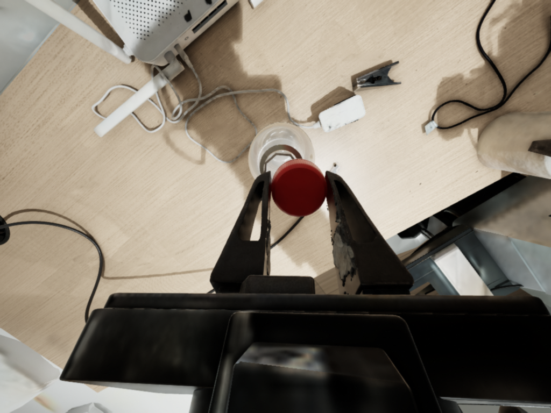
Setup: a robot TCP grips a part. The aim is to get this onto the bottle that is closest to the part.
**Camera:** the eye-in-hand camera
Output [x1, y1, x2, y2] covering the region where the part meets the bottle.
[230, 130, 350, 250]
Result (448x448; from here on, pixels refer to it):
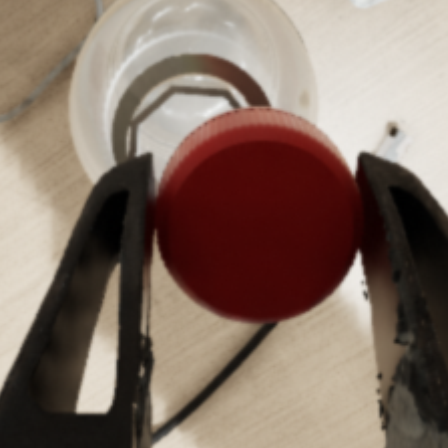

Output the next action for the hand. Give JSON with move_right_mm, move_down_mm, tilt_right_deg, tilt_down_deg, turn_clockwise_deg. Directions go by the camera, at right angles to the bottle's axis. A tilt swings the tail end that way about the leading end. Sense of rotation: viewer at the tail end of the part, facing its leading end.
{"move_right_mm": -9.6, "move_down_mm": -4.3, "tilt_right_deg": 2, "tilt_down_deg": 0, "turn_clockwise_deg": 0}
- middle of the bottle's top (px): (194, 154)
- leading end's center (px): (254, 203)
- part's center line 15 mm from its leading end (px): (259, 229)
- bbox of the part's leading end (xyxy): [159, 105, 350, 292]
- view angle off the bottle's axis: 10.6°
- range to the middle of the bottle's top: 14.5 cm

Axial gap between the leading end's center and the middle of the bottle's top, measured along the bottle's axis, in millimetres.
Can't tell exactly when looking along the axis: probably 16 to 32 mm. A side view would settle it.
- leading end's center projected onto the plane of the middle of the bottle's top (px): (246, 178)
